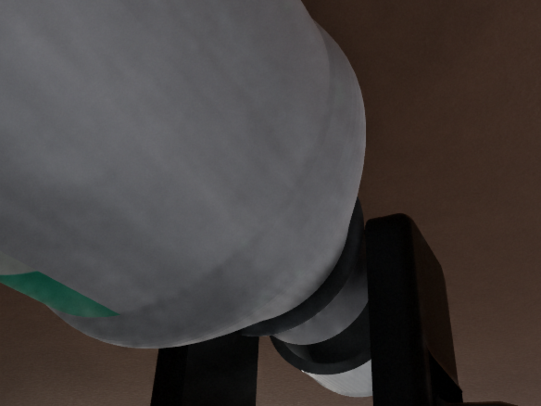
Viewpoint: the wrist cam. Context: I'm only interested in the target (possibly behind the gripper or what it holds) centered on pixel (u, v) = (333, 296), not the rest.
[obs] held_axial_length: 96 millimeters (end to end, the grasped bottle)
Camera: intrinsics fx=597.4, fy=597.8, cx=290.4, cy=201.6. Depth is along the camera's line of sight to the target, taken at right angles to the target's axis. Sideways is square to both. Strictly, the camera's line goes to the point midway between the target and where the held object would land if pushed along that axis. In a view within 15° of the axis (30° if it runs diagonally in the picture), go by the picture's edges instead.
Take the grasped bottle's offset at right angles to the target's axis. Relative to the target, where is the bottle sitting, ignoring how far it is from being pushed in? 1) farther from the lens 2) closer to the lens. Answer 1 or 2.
2
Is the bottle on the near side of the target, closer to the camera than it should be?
Yes
